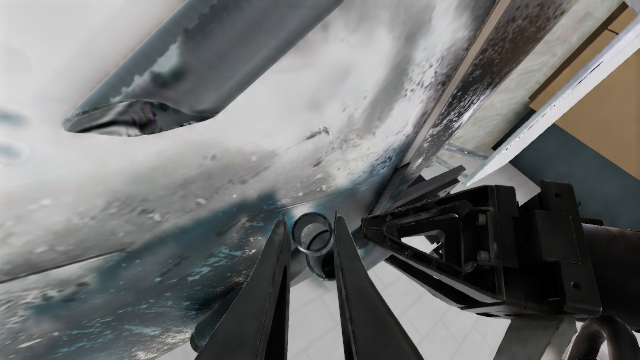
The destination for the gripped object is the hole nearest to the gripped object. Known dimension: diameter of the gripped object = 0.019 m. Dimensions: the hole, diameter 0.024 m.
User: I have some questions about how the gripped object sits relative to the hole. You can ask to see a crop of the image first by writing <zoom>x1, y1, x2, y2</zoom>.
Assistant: <zoom>230, 180, 380, 330</zoom>
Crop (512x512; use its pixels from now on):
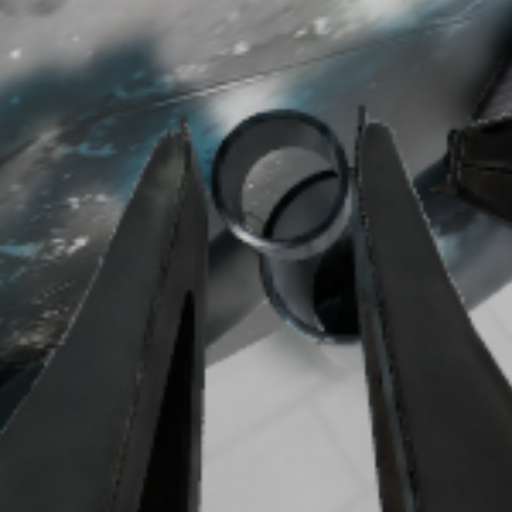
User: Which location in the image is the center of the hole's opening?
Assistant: (345, 253)
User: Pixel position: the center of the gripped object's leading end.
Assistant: (292, 198)
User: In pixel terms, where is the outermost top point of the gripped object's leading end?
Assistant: (292, 139)
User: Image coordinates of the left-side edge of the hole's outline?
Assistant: (269, 255)
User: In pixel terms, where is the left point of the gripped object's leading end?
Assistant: (233, 200)
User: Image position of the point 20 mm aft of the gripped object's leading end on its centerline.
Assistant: (281, 181)
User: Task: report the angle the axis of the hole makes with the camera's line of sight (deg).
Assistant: 12°
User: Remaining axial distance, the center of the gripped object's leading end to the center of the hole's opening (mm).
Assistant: Can't tell exactly from nearly end-on: probably 0 to 13 mm. A side view would help.
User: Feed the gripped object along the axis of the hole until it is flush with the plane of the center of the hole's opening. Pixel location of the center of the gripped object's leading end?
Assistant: (293, 201)
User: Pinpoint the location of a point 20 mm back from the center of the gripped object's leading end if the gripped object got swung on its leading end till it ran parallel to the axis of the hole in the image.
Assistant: (271, 162)
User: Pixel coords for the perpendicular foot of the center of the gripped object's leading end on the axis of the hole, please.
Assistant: (344, 250)
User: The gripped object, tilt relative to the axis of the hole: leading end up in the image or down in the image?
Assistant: Up
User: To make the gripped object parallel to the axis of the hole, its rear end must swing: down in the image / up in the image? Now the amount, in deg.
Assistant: Up, 7°
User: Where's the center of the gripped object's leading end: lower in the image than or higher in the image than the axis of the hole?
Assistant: Higher
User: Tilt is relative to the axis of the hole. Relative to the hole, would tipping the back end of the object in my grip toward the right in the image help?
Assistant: No
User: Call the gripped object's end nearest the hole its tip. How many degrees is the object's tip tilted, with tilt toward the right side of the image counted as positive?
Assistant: -4°
